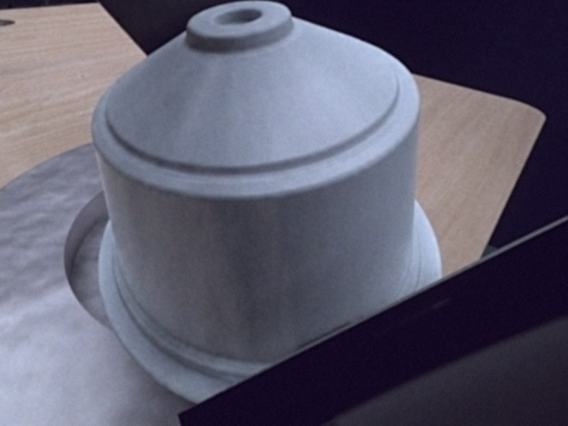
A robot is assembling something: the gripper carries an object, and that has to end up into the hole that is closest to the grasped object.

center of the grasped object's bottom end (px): (255, 228)
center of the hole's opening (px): (188, 230)
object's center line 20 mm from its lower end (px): (247, 137)
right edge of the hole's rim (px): (305, 240)
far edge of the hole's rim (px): (199, 165)
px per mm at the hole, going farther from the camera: 2.8
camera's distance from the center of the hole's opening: 8.8 cm
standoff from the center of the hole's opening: 20.4 mm
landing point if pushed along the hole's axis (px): (243, 300)
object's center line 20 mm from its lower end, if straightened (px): (272, 127)
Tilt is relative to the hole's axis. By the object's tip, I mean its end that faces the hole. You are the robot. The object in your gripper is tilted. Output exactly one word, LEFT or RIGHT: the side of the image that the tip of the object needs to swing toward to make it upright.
LEFT
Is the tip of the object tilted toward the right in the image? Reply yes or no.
yes
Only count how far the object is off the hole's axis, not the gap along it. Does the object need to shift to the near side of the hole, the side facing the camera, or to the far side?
far
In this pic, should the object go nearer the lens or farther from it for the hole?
Farther
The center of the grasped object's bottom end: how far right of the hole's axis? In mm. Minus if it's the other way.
13.9
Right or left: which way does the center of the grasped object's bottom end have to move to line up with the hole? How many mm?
13.9 mm left
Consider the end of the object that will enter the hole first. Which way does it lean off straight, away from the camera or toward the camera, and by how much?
Away from the camera, 7.6°
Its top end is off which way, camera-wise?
Toward the camera.
